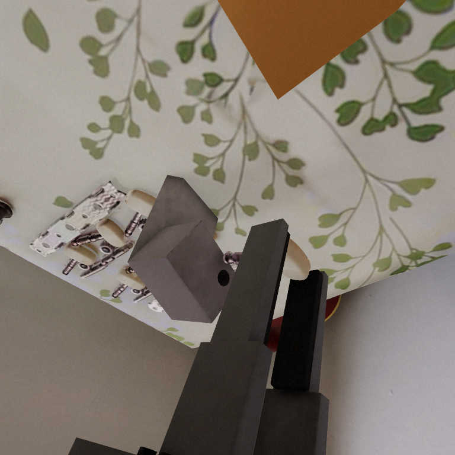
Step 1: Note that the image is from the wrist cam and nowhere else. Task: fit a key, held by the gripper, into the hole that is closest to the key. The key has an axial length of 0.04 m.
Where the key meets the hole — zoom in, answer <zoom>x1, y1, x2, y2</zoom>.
<zoom>170, 200, 270, 300</zoom>
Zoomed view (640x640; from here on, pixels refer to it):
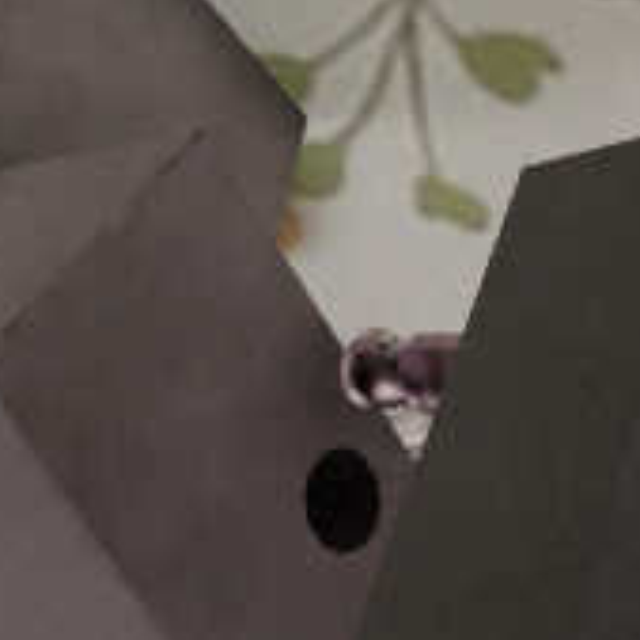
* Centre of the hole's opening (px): [343, 500]
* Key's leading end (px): [365, 370]
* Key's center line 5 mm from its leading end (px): [417, 370]
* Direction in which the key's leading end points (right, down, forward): [-0.71, 0.06, 0.70]
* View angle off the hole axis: 44 degrees
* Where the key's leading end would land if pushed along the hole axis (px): [356, 371]
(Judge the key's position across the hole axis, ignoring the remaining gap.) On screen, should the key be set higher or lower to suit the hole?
lower
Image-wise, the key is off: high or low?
High
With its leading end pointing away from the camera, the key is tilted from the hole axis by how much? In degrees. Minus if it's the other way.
-1
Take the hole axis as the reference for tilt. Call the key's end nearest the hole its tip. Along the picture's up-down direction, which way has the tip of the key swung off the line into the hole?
Upward
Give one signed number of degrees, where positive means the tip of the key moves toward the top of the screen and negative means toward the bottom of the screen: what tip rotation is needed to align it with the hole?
-4
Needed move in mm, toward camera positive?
2 mm
